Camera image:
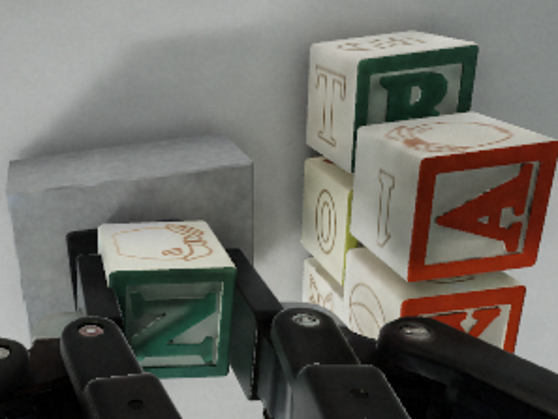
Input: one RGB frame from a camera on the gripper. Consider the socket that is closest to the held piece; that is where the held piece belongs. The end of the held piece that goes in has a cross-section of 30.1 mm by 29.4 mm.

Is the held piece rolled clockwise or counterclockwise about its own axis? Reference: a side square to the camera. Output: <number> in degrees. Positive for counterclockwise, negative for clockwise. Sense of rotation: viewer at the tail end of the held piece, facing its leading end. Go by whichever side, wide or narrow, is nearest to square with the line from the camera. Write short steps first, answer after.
Across its leading end, its midline runs from (97, 273) to (203, 269)
Square to the camera, that would run from (100, 289) to (201, 253)
So it's rolled about 20° clockwise
So: -20

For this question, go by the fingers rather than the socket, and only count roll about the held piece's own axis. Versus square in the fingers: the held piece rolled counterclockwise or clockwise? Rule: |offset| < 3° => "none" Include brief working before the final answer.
Across its leading end, its midline runs from (97, 273) to (203, 269)
Square in the fingers, that would run from (97, 273) to (203, 269)
So it's rolled about 0°
So: none

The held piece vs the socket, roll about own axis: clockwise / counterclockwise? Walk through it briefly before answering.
Across its leading end, its midline runs from (97, 273) to (203, 269)
Matched to the socket, that would run from (98, 277) to (203, 264)
So it's rolled about 5° clockwise
So: clockwise
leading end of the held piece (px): (150, 271)
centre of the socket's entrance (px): (128, 277)
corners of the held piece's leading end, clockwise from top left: (97, 223), (207, 218), (200, 316), (98, 320)
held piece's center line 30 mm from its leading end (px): (171, 327)
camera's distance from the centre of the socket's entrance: 18.3 cm
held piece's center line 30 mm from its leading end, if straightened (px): (172, 327)
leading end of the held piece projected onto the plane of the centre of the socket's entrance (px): (150, 270)
